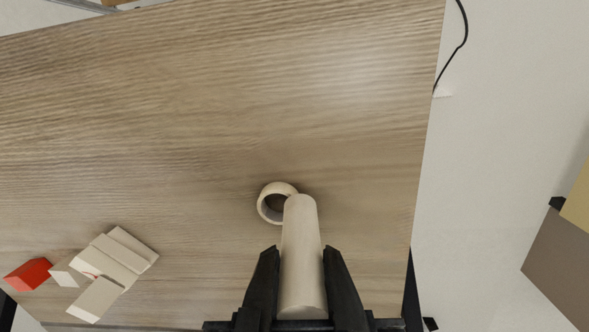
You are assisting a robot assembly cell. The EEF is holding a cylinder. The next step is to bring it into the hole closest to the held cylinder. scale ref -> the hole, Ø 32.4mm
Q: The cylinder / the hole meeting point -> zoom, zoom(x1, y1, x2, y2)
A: zoom(240, 132, 440, 332)
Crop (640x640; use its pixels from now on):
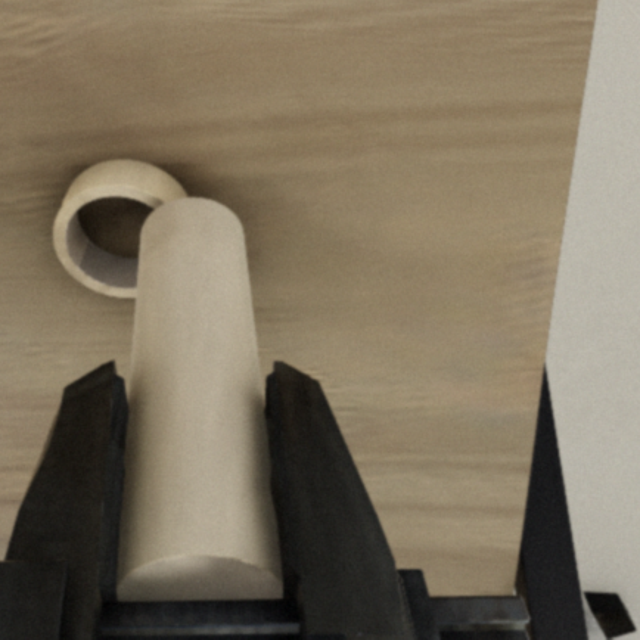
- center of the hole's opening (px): (120, 244)
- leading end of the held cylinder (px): (192, 237)
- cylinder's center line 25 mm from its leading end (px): (193, 304)
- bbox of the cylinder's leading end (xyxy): [140, 196, 243, 275]
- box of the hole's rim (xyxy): [65, 197, 175, 287]
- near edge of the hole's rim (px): (129, 198)
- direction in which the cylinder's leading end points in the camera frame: [0.01, -0.51, 0.86]
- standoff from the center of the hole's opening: 2.5 mm
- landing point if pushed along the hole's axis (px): (192, 232)

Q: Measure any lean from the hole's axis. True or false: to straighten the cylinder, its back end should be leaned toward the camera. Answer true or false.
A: true

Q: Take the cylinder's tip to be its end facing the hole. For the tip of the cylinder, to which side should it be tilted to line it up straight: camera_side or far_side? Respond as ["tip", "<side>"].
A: ["tip", "far_side"]

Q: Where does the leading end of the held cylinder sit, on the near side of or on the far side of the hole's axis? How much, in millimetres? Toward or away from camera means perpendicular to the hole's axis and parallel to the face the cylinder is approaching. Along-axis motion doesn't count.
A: 9.8 mm to the near side

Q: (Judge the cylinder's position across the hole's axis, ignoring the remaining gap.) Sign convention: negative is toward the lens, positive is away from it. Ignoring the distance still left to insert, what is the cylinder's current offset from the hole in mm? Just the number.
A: -9.8

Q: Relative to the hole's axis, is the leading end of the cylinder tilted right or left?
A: left

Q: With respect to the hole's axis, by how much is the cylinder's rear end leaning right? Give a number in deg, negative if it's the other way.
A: 6
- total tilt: 7 degrees
